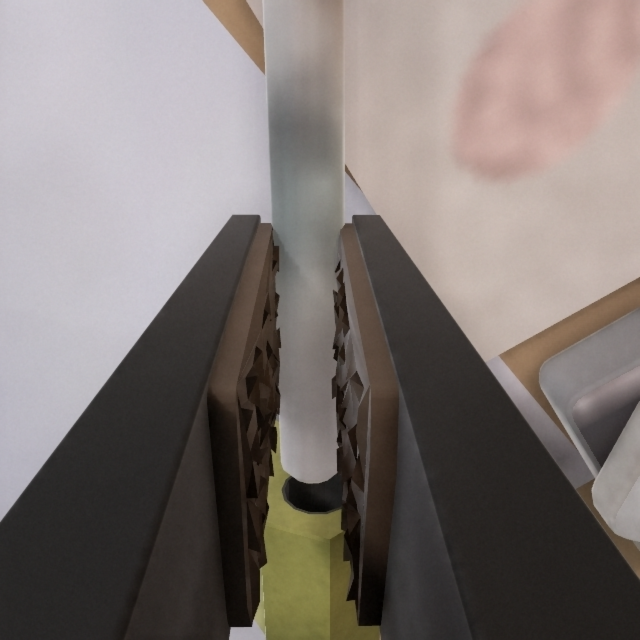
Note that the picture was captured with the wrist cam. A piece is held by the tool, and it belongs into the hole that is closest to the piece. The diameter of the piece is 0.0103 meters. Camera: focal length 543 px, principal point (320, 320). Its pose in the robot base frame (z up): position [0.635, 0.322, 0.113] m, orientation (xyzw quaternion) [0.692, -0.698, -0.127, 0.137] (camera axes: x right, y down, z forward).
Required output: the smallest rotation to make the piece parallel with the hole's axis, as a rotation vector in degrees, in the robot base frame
[0, -4, 0]
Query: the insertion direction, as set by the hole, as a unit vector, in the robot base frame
[-1.00, 0.00, 0.00]
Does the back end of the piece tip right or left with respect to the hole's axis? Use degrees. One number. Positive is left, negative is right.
0.4
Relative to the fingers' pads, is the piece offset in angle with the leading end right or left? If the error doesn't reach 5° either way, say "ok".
ok
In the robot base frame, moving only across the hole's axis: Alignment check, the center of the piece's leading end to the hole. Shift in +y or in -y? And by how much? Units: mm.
-y, 0.8 mm
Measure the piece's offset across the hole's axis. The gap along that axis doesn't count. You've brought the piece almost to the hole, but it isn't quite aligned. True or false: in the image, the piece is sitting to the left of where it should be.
True
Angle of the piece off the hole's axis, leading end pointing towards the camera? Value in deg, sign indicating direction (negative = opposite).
4.5
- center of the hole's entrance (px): (317, 489)
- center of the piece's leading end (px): (313, 472)
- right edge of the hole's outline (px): (351, 488)
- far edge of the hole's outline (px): (317, 468)
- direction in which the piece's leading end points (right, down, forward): [0.01, 0.96, 0.29]
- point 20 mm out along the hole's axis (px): (317, 380)
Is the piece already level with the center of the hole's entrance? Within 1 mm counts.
no
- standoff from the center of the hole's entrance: 3.5 mm
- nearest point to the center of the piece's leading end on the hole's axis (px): (317, 471)
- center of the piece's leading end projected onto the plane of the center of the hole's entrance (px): (313, 489)
